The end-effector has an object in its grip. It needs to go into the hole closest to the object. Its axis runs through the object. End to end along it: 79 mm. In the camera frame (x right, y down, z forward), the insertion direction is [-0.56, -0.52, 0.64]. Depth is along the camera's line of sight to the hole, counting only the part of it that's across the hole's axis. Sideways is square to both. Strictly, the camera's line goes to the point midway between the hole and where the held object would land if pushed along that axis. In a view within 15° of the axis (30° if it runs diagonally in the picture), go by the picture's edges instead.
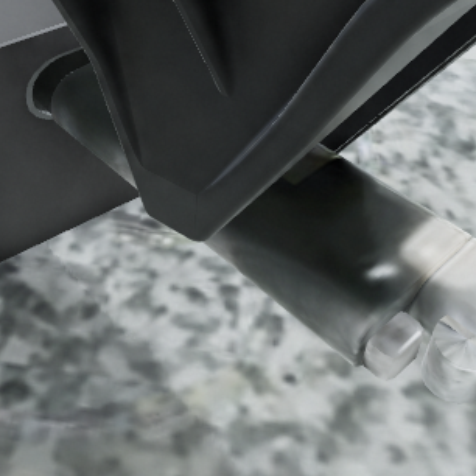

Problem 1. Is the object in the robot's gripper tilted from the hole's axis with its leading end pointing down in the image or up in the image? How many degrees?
Down, 6°
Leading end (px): (101, 81)
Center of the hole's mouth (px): (92, 74)
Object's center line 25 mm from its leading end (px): (194, 147)
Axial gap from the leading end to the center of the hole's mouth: 2.8 mm
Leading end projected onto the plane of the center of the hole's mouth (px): (92, 73)
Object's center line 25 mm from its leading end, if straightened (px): (184, 158)
